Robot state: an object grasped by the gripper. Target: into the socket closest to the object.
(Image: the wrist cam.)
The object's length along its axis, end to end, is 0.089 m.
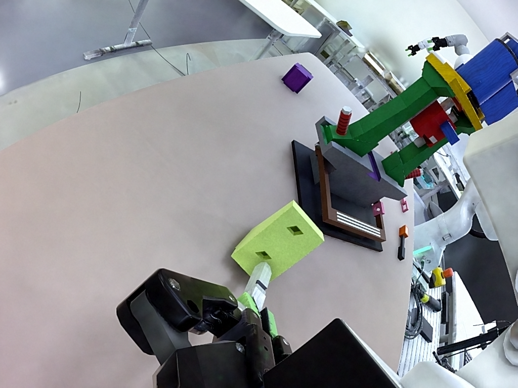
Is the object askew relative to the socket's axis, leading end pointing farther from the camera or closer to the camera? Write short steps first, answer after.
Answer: Leading end at (265, 264)
50 mm back along its center line: (255, 292)
If it were straight, that would be at (257, 290)
The difference has a component of 2.4 px farther from the camera
At about 1.02 px/mm, that's 2.4 / 1.02 = 2.4 mm
Its rear end leans asin(2.4 / 50) = 3° that way, so its leading end points closer to the camera
So: closer
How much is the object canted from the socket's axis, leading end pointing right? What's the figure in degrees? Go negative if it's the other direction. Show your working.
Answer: Leading end at (265, 264)
50 mm back along its center line: (255, 292)
If it were straight, that would be at (257, 290)
The difference has a component of 1.5 px left
At about 1.23 px/mm, that's 1.5 / 1.23 = 1.2 mm
Its rear end leans asin(1.2 / 50) = 1° that way, so its leading end points right
So: 1
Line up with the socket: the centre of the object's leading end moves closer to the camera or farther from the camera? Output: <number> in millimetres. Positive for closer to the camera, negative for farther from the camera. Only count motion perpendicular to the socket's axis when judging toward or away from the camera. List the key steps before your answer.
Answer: Leading end at (265, 264), socket at (263, 255)
Gap along the axis ≈ 5.7 mm
Pushed straight in, it lands at (266, 261)
Its miss has a component of 5.1 px farther from the camera
Scale that way ≈ 0.9 px/mm
Offset = 5.1 / 0.9 = 5.7 mm
So: 5.7
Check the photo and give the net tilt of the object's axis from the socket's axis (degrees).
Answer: 3
